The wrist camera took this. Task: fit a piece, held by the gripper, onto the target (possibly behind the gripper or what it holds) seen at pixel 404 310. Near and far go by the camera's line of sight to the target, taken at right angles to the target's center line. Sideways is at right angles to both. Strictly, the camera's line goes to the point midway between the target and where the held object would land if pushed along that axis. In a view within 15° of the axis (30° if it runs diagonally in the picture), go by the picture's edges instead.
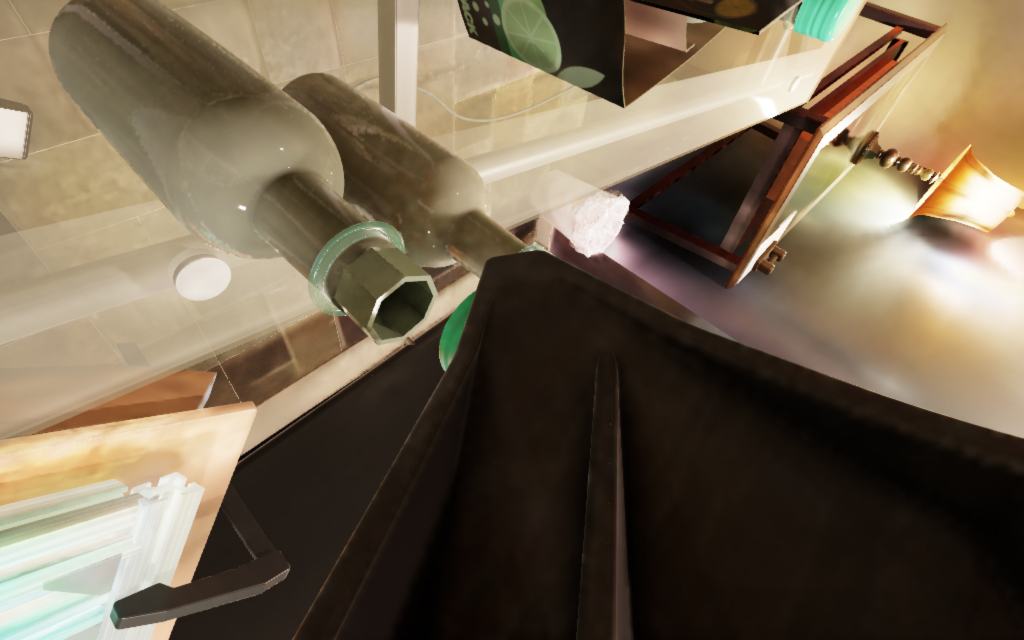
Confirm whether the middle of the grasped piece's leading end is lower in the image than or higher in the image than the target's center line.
Higher
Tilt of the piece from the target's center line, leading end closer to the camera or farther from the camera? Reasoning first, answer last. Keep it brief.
If it were straight, the piece would be seen about 65° from end-on
It's seen about 48° from end-on
Its back end leans 65 - 48 = 17° closer to the camera, so its leading end points farther from the camera
=> Farther
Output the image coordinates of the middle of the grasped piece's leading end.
(491, 333)
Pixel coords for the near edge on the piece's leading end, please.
(460, 302)
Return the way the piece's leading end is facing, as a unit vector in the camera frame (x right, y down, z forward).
[-0.58, -0.48, 0.66]
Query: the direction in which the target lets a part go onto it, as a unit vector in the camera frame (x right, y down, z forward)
[-0.71, -0.57, 0.41]
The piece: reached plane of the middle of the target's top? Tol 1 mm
No
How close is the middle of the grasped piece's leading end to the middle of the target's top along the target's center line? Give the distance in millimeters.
20.7 mm
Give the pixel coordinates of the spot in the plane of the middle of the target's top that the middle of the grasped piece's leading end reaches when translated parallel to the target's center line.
(429, 280)
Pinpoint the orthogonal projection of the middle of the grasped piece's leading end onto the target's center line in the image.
(464, 364)
